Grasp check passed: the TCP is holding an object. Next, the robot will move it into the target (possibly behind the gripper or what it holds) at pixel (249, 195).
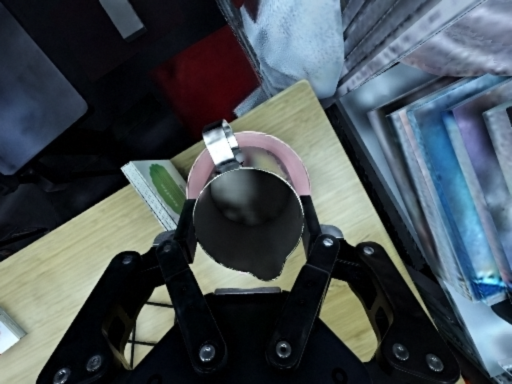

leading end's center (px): (250, 187)
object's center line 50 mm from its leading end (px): (249, 205)
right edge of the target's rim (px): (310, 195)
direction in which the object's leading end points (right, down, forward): [-0.01, -0.28, 0.96]
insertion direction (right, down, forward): [0.01, -0.14, 0.99]

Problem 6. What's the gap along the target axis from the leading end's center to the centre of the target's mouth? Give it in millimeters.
Unclear from nearly end-on: roughly 4 to 30 mm. A side view would help.
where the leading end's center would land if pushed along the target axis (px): (250, 186)

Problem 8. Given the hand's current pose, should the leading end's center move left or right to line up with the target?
left

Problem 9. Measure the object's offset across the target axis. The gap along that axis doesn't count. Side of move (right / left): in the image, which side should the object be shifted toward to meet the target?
Left

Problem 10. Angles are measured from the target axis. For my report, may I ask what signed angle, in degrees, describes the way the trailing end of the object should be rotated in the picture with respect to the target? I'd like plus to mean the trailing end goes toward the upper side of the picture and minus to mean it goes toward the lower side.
+8°

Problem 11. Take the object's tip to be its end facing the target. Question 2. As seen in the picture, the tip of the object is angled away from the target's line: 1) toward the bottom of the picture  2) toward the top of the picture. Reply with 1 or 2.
2

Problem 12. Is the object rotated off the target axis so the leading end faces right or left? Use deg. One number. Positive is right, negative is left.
-1

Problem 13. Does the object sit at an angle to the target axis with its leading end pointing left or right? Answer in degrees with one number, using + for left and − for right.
1

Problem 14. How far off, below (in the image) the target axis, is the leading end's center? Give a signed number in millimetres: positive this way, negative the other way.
-9

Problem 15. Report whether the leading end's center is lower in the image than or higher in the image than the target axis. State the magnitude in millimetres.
higher, 9 mm
